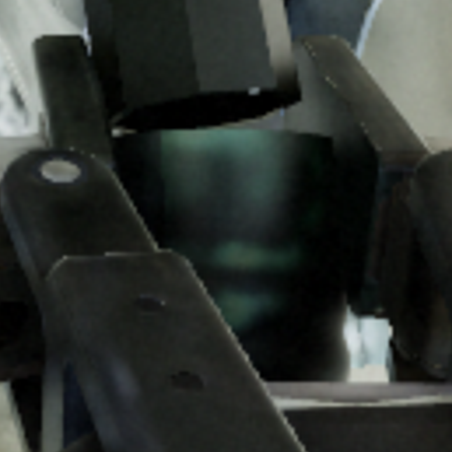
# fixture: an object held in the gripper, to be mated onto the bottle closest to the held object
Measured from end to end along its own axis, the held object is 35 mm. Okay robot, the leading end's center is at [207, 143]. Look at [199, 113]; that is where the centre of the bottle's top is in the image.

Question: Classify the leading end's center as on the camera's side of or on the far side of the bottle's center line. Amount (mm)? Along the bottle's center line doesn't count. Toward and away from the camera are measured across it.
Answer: Can't tell exactly from this view: probably between 5.0 mm to the camera's side and 5.0 mm to the far side. A closer look or another angle would help.
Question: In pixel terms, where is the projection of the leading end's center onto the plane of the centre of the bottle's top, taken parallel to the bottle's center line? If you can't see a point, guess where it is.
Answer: [201, 112]
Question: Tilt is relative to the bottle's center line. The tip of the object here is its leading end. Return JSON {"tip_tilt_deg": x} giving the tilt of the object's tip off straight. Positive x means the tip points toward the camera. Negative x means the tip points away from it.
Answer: {"tip_tilt_deg": 3}
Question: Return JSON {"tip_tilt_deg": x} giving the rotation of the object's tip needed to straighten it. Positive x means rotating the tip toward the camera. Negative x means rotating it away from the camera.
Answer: {"tip_tilt_deg": -3}
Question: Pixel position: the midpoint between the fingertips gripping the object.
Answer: [181, 99]
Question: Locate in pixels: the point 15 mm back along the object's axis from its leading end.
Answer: [212, 264]
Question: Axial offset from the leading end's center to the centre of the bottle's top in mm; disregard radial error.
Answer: 4.0 mm
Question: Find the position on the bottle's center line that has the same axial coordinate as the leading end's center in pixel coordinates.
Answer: [204, 144]
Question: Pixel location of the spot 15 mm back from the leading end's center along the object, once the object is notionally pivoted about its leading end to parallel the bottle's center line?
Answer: [226, 263]
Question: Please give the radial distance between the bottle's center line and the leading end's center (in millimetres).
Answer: 0.5 mm
